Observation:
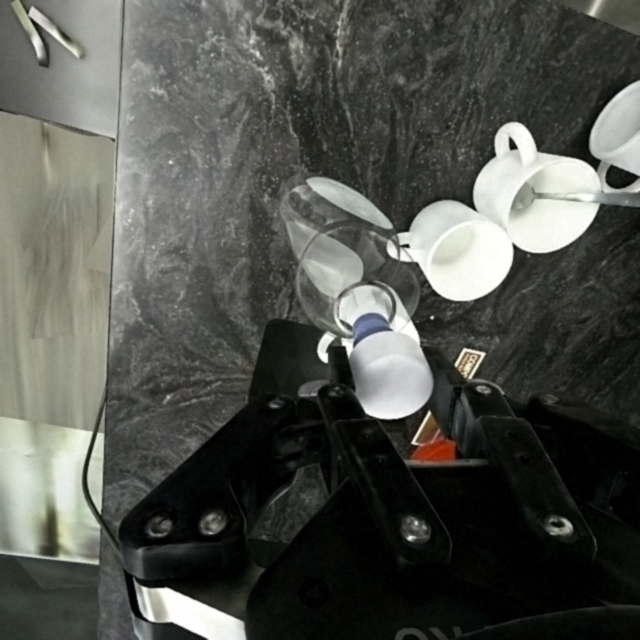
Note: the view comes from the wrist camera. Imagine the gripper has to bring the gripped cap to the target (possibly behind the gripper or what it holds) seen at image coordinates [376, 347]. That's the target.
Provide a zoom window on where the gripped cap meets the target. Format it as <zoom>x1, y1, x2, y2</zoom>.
<zoom>320, 290, 450, 420</zoom>
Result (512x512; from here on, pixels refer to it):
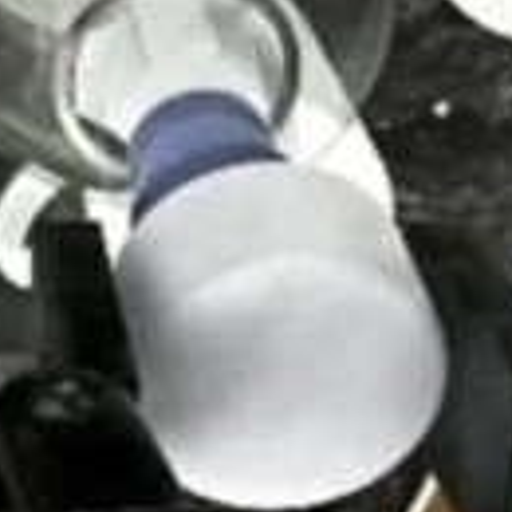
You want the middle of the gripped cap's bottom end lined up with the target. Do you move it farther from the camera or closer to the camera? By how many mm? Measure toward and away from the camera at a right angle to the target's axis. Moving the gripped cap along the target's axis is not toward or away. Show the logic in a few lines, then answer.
Leading end at [257, 288], target at [222, 224]
Gap along the axis ≈ 8.4 mm
Pushed straight on, it lands at [243, 243]
Its miss has a component of 24.1 px farther from the camera
Scale that way ≈ 7.38 px/mm
Offset = 24.1 / 7.38 = 3.3 mm
Answer: 3.3 mm closer
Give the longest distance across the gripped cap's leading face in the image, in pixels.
302
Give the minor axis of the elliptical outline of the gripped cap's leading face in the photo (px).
239
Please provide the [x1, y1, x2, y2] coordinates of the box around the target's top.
[129, 144, 315, 299]
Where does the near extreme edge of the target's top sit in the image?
[199, 147]
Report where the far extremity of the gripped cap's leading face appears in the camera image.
[289, 398]
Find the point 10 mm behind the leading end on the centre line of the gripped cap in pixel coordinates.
[275, 346]
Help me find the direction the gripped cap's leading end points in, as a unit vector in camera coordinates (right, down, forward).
[-0.05, -0.49, 0.87]
